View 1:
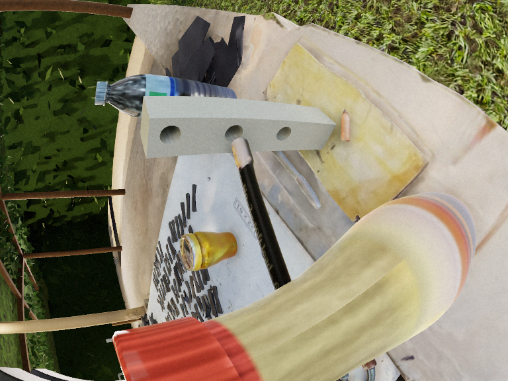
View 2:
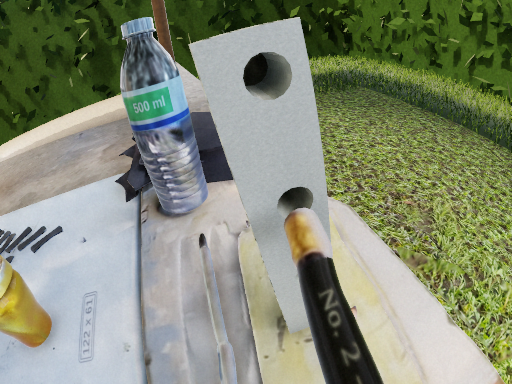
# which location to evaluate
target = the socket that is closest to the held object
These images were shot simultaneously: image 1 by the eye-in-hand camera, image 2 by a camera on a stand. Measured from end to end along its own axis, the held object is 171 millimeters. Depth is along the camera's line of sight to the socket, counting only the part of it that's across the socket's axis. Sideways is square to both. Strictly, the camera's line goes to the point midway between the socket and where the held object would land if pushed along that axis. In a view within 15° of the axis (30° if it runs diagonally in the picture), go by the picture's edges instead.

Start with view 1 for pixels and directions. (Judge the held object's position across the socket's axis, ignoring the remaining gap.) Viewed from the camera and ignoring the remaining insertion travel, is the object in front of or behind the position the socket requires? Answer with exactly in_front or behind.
behind

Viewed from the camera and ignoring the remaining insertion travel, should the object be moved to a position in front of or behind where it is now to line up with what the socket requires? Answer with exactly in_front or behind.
in_front

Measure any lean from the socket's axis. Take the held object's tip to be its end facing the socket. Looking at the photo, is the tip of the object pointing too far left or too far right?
It's pointing too far right.
